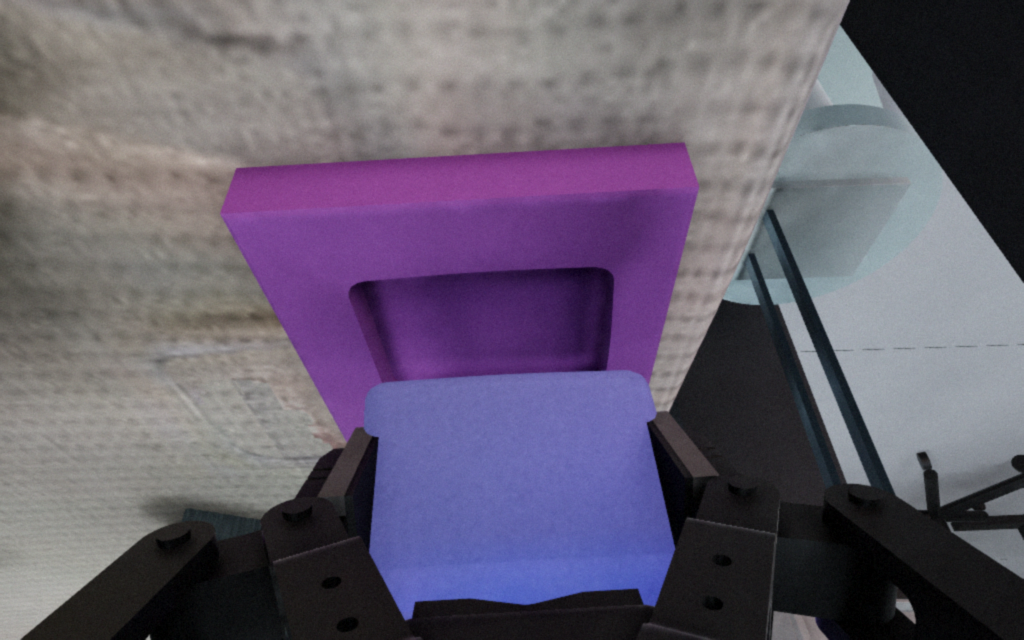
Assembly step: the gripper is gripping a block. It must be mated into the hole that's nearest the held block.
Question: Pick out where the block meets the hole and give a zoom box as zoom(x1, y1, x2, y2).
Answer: zoom(240, 60, 820, 640)
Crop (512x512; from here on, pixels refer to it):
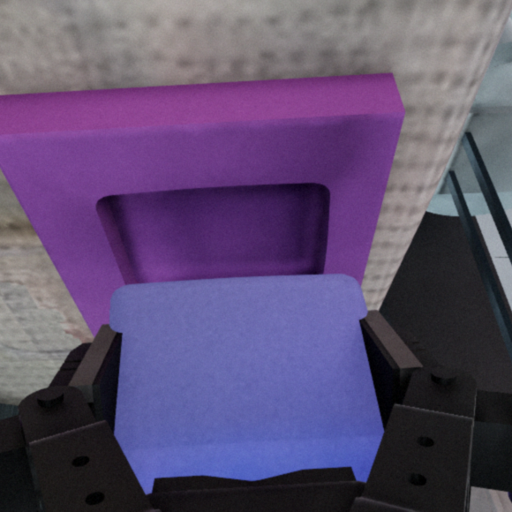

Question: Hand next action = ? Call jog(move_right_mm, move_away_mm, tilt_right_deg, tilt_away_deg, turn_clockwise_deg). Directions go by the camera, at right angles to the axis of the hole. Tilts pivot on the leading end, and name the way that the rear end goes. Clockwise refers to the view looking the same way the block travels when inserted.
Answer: jog(-4.9, -5.4, -1, 0, -2)

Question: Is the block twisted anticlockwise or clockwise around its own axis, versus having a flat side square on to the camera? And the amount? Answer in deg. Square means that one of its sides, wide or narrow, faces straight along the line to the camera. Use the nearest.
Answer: Clockwise, 1 deg

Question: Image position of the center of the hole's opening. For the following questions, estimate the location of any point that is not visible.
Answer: [221, 256]

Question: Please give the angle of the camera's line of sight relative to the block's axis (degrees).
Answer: 63 deg

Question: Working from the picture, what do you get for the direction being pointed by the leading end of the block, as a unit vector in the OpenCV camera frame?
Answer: [-0.05, -0.79, 0.61]

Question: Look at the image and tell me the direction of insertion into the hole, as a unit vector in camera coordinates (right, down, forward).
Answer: [-0.04, -0.79, 0.61]

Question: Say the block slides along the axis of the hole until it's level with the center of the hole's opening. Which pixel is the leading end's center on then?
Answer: [235, 265]

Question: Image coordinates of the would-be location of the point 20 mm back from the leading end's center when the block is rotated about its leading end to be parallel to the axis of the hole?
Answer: [240, 391]
